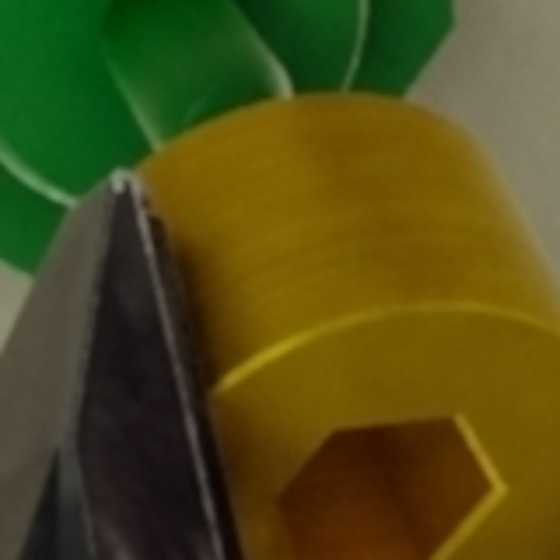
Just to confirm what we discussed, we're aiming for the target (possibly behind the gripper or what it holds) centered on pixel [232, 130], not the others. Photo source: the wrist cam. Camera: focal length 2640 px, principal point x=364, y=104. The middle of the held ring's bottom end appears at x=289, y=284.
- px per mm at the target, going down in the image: 15.5
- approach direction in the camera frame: [-0.29, -0.37, 0.89]
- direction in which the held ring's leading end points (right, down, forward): [-0.29, -0.59, 0.75]
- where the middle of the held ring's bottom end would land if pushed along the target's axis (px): x=217, y=165
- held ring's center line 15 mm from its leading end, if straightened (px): x=369, y=414
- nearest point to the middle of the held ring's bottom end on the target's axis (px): x=306, y=245
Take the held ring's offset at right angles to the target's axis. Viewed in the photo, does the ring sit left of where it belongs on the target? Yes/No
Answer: Yes
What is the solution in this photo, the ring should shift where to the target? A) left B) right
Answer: B
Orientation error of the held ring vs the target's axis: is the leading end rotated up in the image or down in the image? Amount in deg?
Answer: up, 15°
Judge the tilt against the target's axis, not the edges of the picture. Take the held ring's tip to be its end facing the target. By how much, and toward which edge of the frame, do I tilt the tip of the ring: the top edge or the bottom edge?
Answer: 15° toward the bottom edge
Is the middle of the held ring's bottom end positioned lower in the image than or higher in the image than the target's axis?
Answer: lower
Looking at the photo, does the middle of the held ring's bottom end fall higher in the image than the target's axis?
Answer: no
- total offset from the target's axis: 2.4 mm
